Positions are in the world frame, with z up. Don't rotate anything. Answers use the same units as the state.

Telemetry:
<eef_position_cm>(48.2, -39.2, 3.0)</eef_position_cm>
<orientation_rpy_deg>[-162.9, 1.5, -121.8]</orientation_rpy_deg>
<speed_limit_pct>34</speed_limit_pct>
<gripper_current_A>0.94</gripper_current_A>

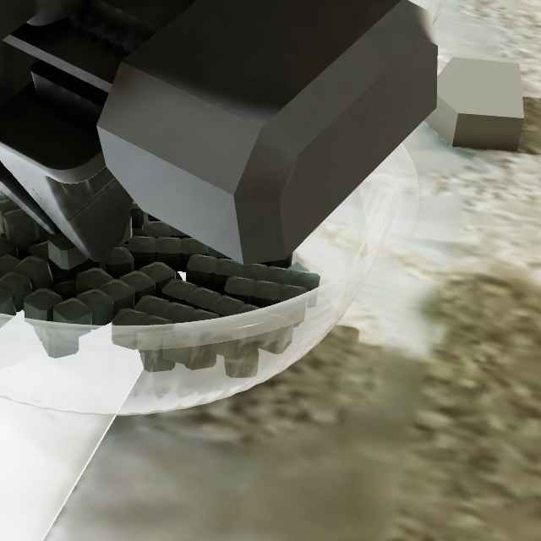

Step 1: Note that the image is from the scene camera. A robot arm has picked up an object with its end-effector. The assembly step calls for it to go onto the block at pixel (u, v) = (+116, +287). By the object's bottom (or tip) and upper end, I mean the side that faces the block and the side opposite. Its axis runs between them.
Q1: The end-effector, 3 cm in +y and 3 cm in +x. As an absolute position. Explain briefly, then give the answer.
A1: Now at (48.2, -39.2, 3.0)
Move by (3.0, 3.0, 0.0)
x: 48.2 + 3.0 = 51.2
y: -39.2 + 3.0 = -36.2
z: 3.0 + 0.0 = 3.0
Answer: (51.2, -36.2, 3.0)
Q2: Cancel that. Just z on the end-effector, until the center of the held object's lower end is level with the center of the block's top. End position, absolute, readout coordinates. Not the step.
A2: (48.2, -39.2, 1.9)
